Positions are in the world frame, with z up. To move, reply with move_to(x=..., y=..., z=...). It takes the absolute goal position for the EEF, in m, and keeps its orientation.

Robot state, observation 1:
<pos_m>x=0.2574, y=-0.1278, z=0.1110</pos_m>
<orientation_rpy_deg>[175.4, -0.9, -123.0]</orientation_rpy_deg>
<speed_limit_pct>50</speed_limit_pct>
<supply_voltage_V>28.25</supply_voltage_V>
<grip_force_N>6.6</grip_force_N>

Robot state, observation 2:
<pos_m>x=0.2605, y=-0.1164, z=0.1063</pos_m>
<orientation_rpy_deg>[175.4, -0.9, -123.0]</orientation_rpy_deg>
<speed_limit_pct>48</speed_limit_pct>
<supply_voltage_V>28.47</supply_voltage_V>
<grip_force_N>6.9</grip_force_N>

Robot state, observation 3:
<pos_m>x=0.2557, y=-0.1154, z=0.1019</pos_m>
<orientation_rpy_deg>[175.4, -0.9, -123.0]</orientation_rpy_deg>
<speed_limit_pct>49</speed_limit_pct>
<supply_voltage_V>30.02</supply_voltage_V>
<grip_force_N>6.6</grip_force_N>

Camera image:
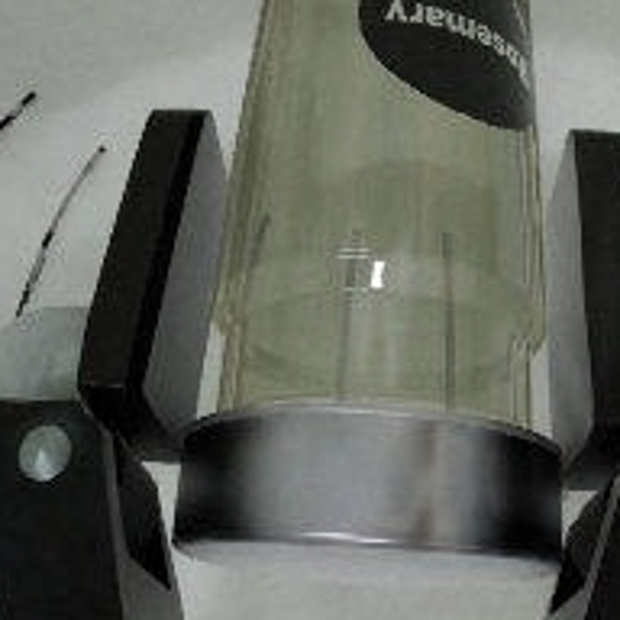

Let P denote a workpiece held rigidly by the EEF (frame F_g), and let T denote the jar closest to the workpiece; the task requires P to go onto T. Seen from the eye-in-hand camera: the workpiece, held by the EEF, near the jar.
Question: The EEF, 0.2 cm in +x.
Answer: move_to(x=0.2577, y=-0.1154, z=0.1019)
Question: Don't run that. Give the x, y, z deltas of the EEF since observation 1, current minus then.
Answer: x=-0.0017, y=0.0124, z=-0.0091
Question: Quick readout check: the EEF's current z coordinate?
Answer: 0.1019
